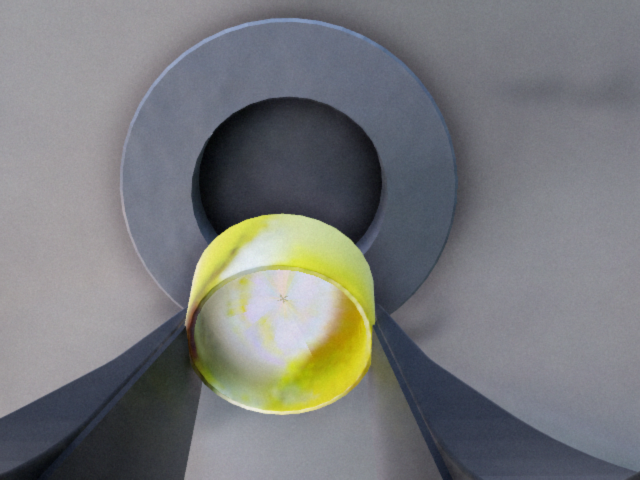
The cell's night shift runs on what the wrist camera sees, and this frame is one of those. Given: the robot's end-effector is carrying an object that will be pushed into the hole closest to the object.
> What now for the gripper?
Swing the object's rear end 11° towards the camera, pivoting on its leading end. Move the object 19.8 mm towards the camera. Then slide it straight in.

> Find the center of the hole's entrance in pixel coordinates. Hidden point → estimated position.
(289, 196)

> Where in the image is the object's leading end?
(283, 291)

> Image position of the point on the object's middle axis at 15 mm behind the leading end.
(281, 334)

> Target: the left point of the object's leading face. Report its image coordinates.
(193, 285)

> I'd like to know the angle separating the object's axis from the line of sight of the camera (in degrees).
34°

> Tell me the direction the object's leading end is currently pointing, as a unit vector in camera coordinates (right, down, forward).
[-0.01, -0.49, 0.87]

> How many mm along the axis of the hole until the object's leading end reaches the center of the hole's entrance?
Can't tell exactly from nearly end-on: about 0 to 8 mm. A side view would settle it.

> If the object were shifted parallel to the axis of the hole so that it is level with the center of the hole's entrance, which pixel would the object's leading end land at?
(284, 282)
